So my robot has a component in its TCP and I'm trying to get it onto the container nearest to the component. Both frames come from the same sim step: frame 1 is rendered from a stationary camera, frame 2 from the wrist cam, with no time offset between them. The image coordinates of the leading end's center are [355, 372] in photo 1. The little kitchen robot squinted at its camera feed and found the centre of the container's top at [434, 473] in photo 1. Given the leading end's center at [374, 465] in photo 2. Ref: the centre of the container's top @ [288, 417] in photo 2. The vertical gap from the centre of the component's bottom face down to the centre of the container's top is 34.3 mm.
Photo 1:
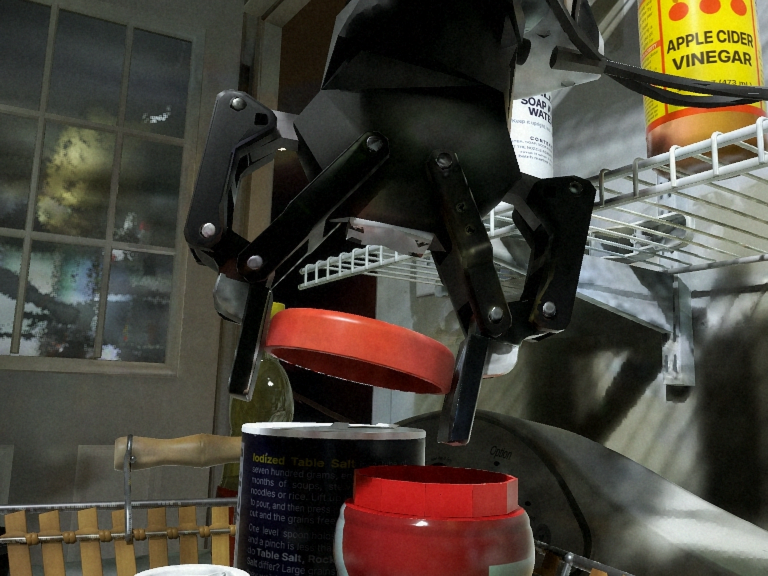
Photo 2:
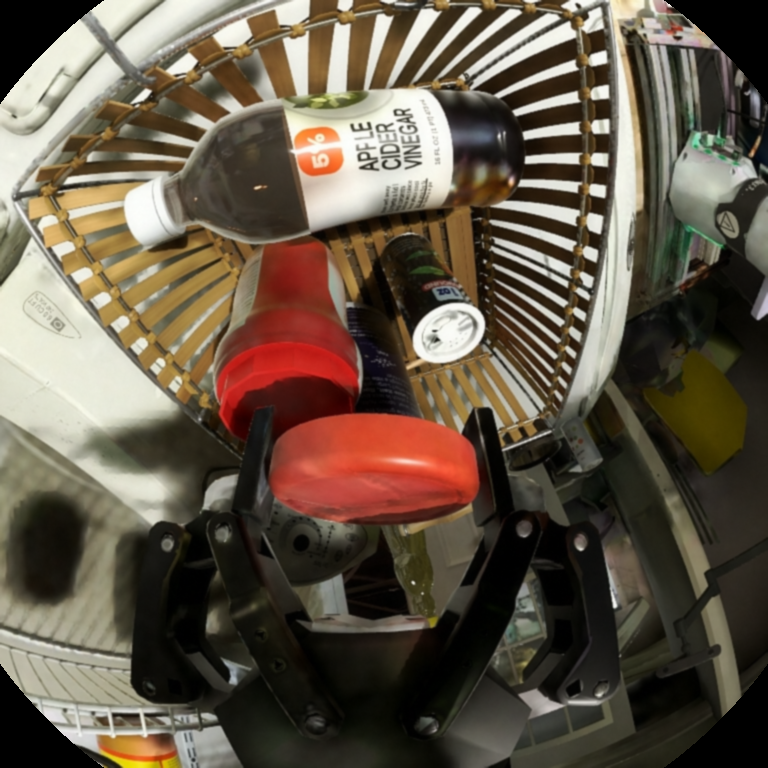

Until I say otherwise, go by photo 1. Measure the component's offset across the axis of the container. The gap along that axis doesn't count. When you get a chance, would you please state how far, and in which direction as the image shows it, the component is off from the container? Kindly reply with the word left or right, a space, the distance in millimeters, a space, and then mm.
left 28.7 mm

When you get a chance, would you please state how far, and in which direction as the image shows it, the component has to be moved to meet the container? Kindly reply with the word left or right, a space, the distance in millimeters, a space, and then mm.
right 28.7 mm

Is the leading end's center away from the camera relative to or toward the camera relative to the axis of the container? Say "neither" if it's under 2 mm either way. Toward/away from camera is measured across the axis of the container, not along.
Toward

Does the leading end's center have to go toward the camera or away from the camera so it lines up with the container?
Away

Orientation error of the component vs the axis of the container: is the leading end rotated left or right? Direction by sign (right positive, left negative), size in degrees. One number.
-11

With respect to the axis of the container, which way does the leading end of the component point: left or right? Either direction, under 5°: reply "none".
Left

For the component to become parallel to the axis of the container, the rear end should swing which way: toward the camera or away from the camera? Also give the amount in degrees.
Toward, 5°

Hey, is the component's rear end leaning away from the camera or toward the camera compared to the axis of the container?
Away
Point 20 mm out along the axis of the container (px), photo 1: [435, 416]
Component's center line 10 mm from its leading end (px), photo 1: [362, 344]
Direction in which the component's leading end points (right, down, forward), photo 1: [-0.22, 0.94, -0.24]
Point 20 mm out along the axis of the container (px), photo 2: [289, 459]
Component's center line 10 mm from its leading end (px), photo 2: [373, 494]
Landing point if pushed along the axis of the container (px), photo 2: [358, 386]
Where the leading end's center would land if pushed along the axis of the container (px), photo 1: [351, 475]

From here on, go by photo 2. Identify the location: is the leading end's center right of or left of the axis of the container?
Right

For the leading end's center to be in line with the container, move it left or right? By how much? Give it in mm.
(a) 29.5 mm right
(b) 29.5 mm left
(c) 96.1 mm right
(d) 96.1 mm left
b

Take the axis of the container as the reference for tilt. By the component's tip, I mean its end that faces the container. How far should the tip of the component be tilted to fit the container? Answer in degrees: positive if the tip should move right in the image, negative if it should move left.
-11°

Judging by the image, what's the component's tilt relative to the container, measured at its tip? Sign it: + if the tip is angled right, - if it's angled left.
11°
